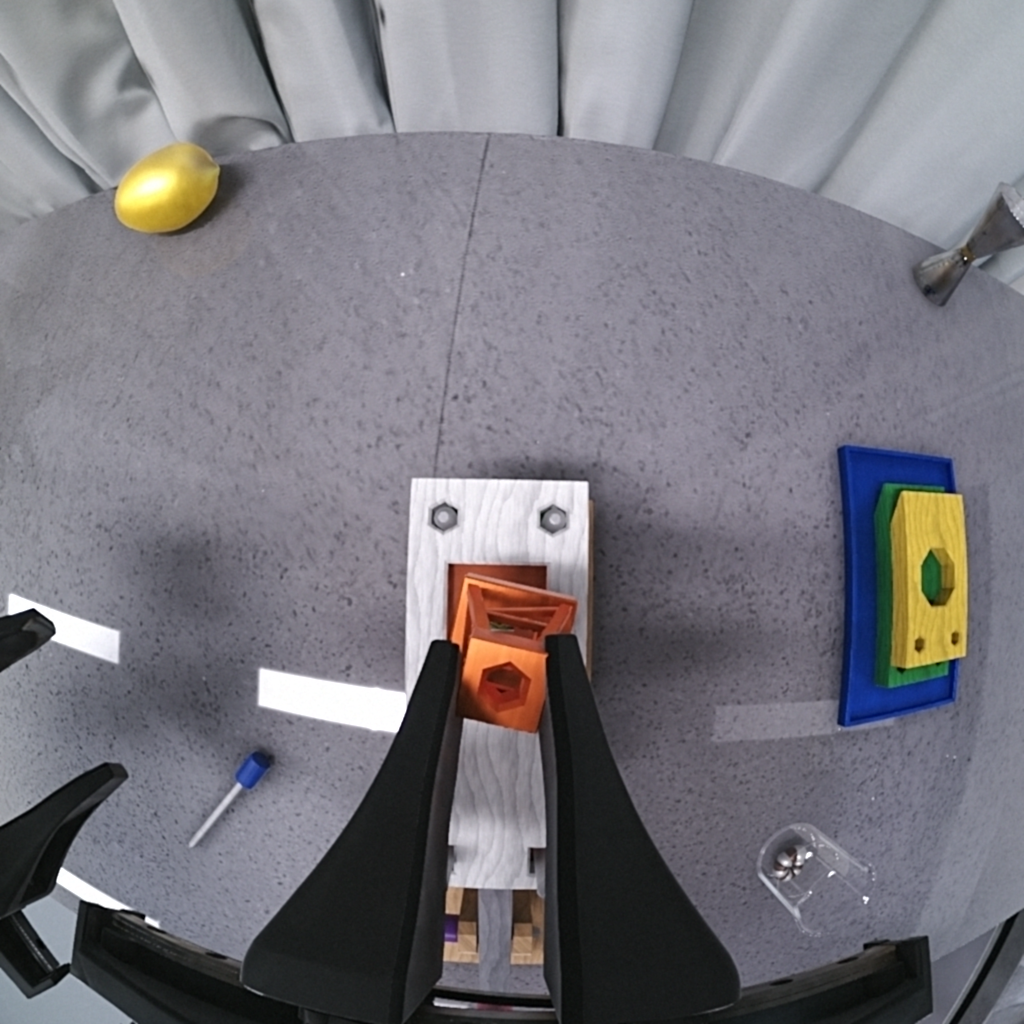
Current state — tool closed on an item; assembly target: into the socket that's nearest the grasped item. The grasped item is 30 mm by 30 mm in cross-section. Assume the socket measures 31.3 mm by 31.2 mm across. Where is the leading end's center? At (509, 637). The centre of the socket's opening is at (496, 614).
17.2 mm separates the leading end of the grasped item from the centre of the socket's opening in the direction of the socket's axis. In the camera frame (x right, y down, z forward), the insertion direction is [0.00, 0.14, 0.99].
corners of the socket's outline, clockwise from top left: (445, 561), (549, 563), (547, 666), (443, 663)
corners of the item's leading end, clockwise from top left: (467, 571), (575, 596), (549, 698), (444, 674)
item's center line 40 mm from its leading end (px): (504, 685)
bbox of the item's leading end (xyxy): [444, 571, 575, 698]
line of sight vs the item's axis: 13.9 degrees
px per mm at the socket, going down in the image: 3.2
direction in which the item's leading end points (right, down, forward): [0.02, 0.01, 1.00]
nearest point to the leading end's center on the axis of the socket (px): (494, 618)
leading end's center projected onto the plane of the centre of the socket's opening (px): (509, 631)
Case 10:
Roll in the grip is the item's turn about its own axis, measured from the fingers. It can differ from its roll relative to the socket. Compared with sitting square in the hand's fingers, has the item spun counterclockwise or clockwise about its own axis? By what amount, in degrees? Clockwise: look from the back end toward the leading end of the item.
clockwise, 12.2 degrees
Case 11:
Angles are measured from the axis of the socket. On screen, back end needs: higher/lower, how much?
Higher, 7.7°
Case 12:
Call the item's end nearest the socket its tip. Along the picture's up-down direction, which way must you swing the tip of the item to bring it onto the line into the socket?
Downward
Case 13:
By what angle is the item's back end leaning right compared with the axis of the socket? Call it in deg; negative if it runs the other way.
-1.2
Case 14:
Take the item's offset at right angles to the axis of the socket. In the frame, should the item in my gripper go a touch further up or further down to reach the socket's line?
up
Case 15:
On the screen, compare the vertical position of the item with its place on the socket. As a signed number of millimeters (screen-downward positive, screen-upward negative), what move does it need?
-5 mm
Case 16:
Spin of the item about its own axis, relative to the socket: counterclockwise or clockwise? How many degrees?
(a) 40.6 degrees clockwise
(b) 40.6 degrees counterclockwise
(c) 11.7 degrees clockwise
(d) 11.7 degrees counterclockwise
c
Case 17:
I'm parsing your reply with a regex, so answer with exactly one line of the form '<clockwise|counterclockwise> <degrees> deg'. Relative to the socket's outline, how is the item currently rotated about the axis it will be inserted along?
clockwise 11.7 deg
